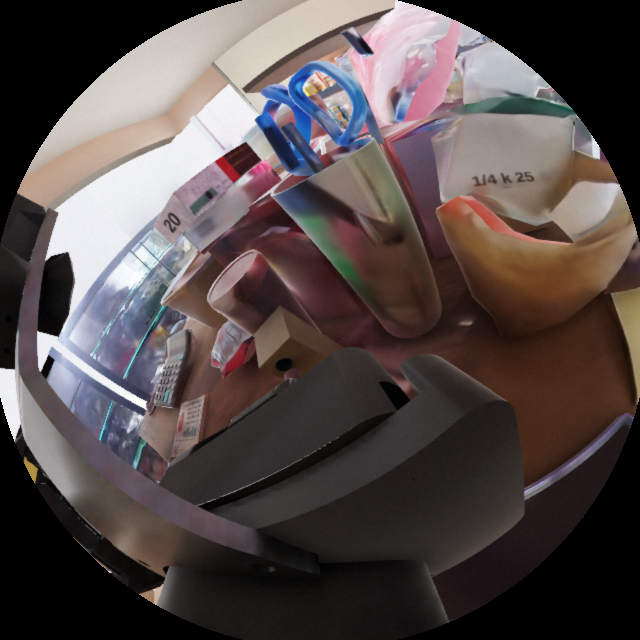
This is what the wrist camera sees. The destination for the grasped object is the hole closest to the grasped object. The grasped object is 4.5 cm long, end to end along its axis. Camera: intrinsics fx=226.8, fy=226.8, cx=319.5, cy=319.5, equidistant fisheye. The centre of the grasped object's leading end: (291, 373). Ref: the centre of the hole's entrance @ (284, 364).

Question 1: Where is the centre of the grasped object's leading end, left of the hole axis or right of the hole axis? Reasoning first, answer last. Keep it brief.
Leading end at (291, 373), hole at (284, 364)
Gap along the axis ≈ 7.5 mm
Pushed straight in, it lands at (288, 365)
Its miss has a component of 4.3 px right
Scale that way ≈ 1.59 px/mm
Offset = 4.3 / 1.59 = 2.7 mm
=> right

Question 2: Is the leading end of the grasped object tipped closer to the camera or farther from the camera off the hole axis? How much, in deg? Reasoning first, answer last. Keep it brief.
Leading end at (291, 373)
10 mm back along its center line: (297, 386)
If it were straight, that would be at (295, 386)
The difference has a component of 0.8 px farther from the camera
At about 1.03 px/mm, that's 0.8 / 1.03 = 0.8 mm
Its tail end leans asin(0.8 / 10) = 5° that way, so its leading end points closer to the camera
=> 5° closer

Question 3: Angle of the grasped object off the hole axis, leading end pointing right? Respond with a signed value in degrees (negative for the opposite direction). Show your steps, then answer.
Leading end at (291, 373)
10 mm back along its center line: (297, 386)
If it were straight, that would be at (295, 386)
The difference has a component of 1.9 px right
At about 1.73 px/mm, that's 1.9 / 1.73 = 1.1 mm
Its tail end leans asin(1.1 / 10) = 6° that way, so its leading end points left
=> -6

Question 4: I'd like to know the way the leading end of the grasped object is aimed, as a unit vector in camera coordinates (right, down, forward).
[-0.41, -0.59, 0.69]

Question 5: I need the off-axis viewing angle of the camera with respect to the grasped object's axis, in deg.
55
